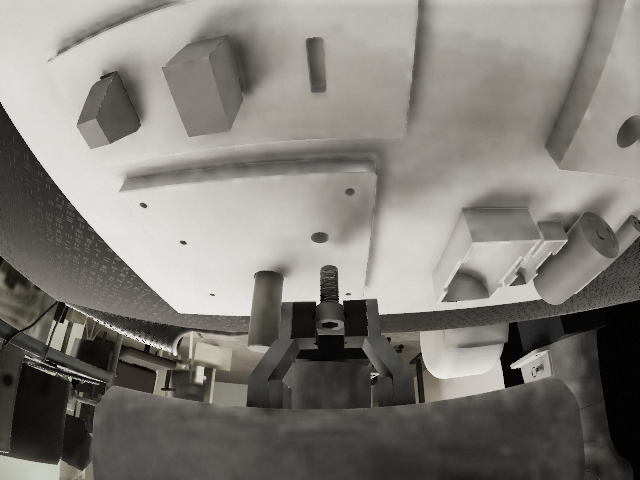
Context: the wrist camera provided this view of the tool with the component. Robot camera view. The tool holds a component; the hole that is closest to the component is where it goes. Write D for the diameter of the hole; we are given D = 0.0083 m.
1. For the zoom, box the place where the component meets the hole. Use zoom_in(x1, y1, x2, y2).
zoom_in(220, 230, 370, 380)
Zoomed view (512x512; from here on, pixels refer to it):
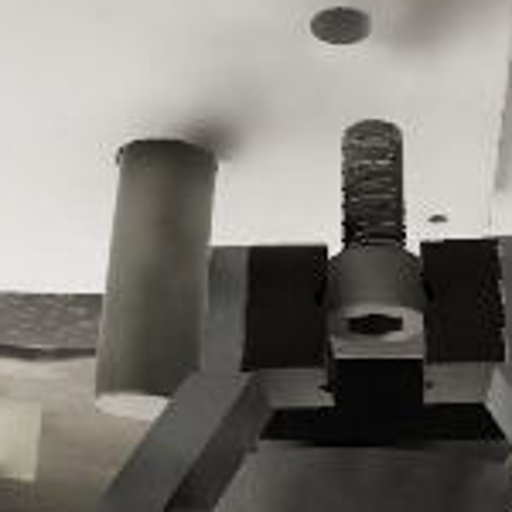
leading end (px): x=372, y=134
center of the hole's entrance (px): x=341, y=27
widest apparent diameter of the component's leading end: 61 px
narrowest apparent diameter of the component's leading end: 34 px
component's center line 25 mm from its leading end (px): x=374, y=301
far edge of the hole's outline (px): x=342, y=45
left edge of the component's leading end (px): x=341, y=134
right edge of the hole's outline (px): x=373, y=27
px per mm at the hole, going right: 7.5
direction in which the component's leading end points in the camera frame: [0.00, -0.78, 0.63]
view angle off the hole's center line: 54.2°
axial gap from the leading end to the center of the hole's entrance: 10.2 mm
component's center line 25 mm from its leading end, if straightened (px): x=373, y=305
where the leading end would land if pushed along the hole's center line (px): x=371, y=71
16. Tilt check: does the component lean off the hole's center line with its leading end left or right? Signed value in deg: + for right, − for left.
-0.4
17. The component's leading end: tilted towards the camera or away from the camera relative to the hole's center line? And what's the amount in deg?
away, 3.4°
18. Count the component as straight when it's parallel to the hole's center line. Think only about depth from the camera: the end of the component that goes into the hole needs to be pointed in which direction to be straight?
Toward the camera
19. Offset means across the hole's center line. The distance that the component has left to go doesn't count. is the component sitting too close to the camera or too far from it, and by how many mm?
too far from the camera, 10.8 mm
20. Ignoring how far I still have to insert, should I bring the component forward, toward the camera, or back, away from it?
I should bring it forward.
